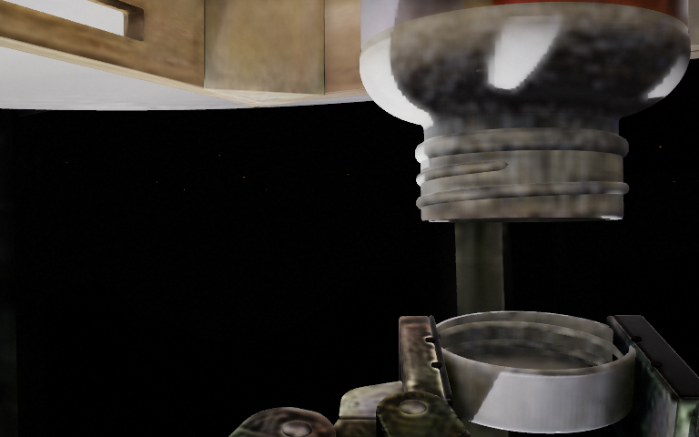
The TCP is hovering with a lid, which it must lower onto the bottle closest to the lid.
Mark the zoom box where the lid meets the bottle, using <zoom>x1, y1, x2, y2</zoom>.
<zoom>340, 117, 660, 437</zoom>
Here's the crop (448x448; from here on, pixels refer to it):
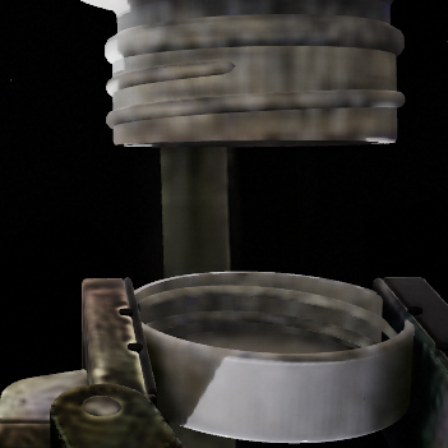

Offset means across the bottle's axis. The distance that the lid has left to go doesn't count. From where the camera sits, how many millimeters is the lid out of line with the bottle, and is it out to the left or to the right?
1.4 mm, to the right

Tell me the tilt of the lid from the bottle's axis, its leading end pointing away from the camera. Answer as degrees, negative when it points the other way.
-10

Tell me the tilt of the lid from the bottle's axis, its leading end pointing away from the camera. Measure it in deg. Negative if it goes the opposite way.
-10

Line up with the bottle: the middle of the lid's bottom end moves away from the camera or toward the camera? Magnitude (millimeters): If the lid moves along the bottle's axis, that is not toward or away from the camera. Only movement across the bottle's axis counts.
Unclear from this view: probably between 29.0 mm toward and 2.0 mm toward. I'd look again from closer, or from another side.

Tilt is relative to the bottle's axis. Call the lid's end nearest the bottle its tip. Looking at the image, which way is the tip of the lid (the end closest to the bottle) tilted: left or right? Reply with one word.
right

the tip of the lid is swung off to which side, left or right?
right
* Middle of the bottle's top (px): (251, 144)
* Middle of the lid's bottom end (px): (264, 308)
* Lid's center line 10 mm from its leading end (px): (263, 376)
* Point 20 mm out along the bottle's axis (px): (253, 303)
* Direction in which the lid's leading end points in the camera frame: [-0.01, -0.99, -0.15]
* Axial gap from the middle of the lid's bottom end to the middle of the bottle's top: 22.7 mm
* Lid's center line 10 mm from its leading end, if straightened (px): (265, 379)
